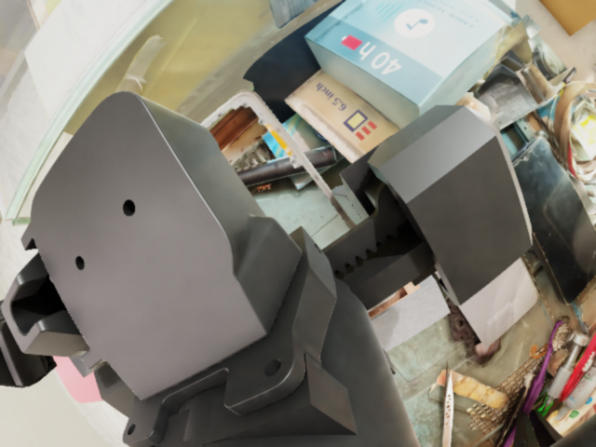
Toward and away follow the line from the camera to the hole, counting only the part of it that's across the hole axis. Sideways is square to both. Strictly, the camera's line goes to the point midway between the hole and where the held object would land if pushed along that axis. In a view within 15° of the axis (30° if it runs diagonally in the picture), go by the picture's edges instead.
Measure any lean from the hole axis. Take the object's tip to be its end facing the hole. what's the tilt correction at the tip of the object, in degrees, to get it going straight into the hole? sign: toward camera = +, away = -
-4°

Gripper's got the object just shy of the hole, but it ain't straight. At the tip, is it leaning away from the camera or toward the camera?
Toward

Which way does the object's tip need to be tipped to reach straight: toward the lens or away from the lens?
Away from the lens, by 4°.
